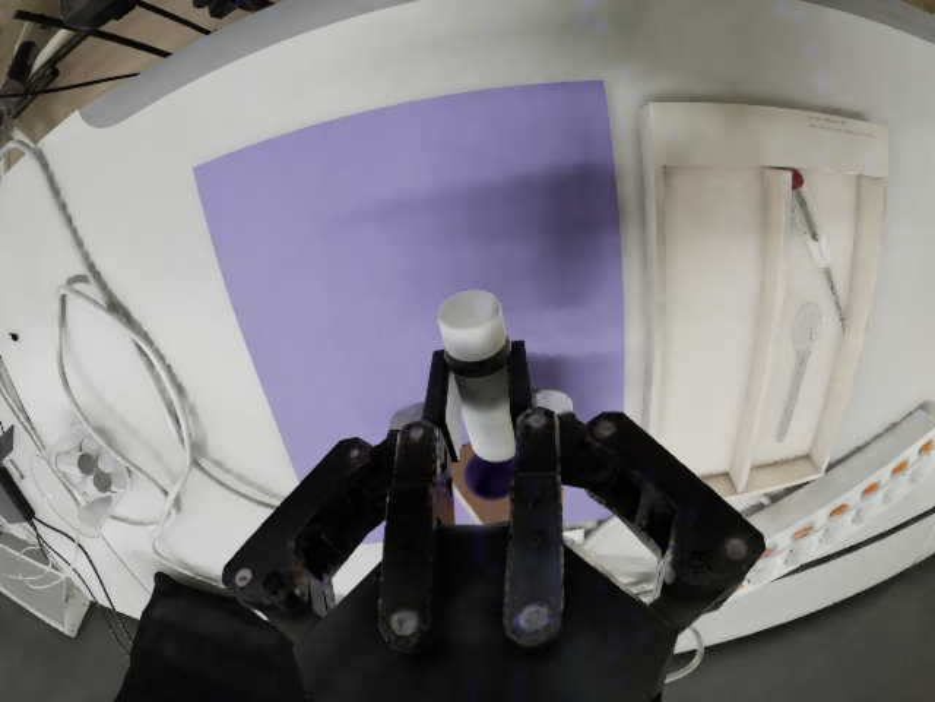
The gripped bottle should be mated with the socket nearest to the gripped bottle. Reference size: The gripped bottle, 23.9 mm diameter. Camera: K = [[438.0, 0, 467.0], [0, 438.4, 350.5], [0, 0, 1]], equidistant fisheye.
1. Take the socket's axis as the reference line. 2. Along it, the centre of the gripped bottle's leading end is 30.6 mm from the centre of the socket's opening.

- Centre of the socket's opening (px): [493, 472]
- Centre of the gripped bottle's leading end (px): [498, 442]
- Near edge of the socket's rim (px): [500, 496]
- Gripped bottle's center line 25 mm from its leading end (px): [491, 408]
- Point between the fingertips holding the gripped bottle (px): [482, 364]
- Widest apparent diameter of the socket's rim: 54 px
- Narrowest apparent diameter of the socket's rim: 48 px
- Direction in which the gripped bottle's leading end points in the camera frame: [0.18, 0.70, 0.69]
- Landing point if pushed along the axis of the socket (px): [505, 469]
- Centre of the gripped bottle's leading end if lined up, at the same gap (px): [485, 446]
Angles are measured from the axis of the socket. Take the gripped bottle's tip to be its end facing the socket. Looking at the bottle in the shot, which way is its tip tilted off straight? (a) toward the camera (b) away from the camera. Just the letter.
a
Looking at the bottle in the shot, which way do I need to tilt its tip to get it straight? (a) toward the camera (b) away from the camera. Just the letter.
b
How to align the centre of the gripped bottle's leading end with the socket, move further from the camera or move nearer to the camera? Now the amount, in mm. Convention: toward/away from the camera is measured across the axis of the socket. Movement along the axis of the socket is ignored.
0.4 mm nearer
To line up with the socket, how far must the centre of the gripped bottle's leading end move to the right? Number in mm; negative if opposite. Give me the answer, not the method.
-6.1
